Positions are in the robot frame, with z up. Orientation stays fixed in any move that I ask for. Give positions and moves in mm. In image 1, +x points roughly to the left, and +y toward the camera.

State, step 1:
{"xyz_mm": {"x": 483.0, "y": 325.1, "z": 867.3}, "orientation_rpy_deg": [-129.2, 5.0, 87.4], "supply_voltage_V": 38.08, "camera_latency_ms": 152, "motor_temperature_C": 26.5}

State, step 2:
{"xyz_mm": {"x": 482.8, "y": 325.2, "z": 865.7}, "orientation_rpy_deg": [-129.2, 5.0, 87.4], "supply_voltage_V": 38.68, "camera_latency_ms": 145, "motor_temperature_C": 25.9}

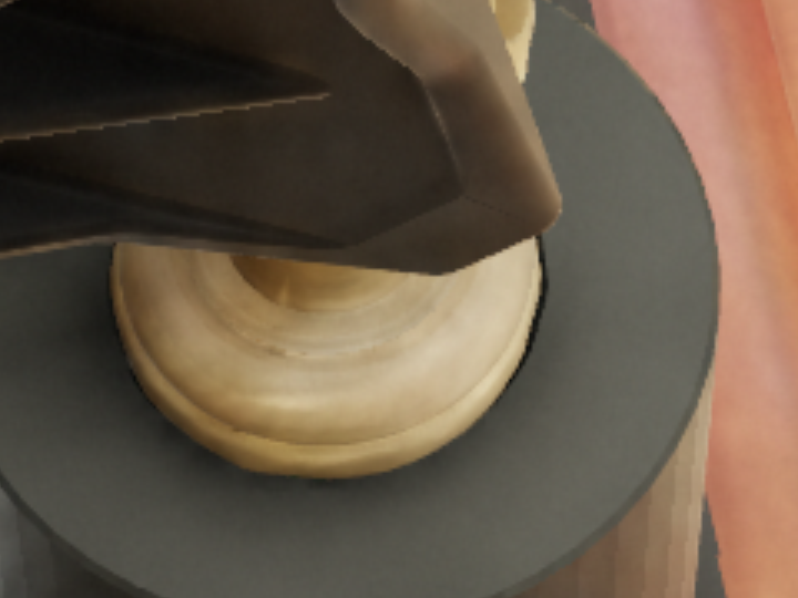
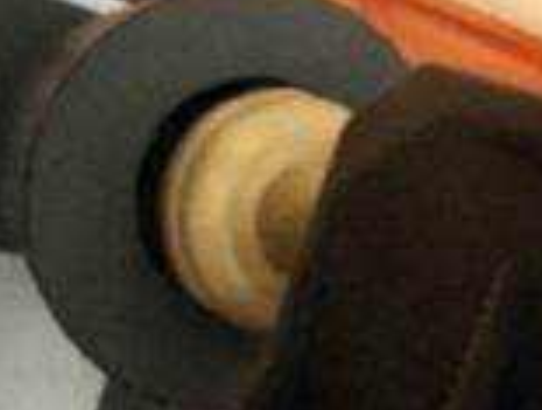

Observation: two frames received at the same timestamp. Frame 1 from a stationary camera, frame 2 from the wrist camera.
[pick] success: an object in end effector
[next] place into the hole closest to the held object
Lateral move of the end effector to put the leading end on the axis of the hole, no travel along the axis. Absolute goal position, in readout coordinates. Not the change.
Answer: {"x": 482.7, "y": 323.6, "z": 865.7}
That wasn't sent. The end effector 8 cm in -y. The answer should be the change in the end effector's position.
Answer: {"x": 0.0, "y": -80.0, "z": 0.0}
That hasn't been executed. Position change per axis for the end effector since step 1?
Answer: {"x": -0.2, "y": 0.1, "z": -1.6}
